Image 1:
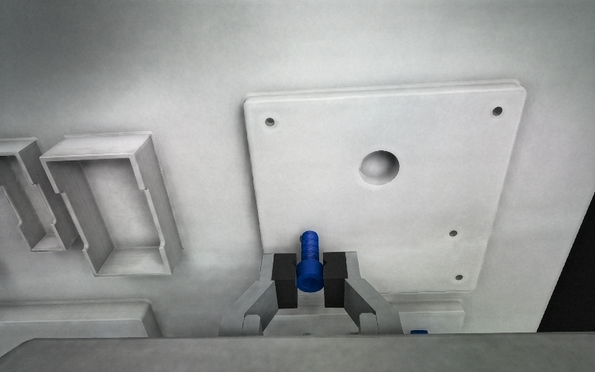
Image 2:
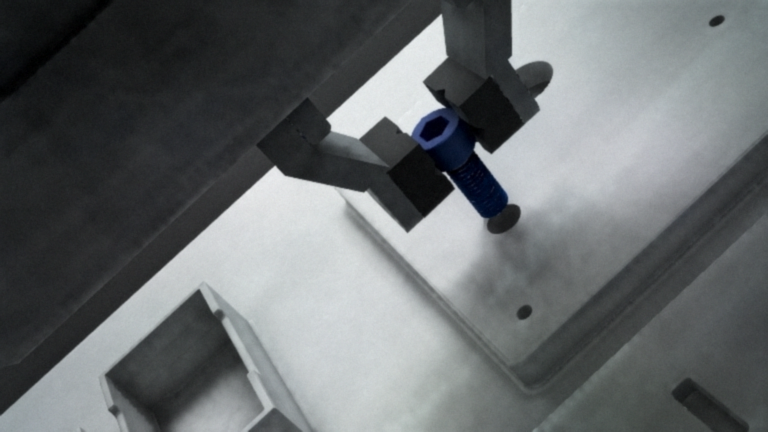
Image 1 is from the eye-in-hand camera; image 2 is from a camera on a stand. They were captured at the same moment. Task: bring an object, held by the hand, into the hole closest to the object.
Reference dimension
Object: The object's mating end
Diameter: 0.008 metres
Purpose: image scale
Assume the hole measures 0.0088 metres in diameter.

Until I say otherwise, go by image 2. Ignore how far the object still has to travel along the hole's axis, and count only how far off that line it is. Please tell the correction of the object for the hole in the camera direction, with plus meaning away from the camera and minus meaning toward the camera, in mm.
-3.4 mm
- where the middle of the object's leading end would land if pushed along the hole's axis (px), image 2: x=498, y=211
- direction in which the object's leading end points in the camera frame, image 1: [0.02, -0.58, 0.81]
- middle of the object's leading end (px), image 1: x=310, y=236
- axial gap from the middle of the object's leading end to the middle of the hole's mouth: 2.2 mm
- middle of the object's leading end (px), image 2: x=494, y=205
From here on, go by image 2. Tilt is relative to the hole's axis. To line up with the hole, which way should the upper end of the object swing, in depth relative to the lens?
Away from the lens
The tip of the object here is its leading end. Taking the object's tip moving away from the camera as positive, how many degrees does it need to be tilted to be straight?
-4°
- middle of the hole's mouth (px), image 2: x=503, y=218
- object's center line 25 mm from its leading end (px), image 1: x=310, y=277
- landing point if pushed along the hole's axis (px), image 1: x=309, y=233
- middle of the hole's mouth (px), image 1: x=308, y=239
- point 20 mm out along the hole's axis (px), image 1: x=309, y=268
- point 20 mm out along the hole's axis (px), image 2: x=459, y=162
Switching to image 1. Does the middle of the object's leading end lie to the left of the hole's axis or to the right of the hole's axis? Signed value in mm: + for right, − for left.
0.6
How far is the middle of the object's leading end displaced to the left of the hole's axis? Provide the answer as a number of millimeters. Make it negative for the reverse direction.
-0.6
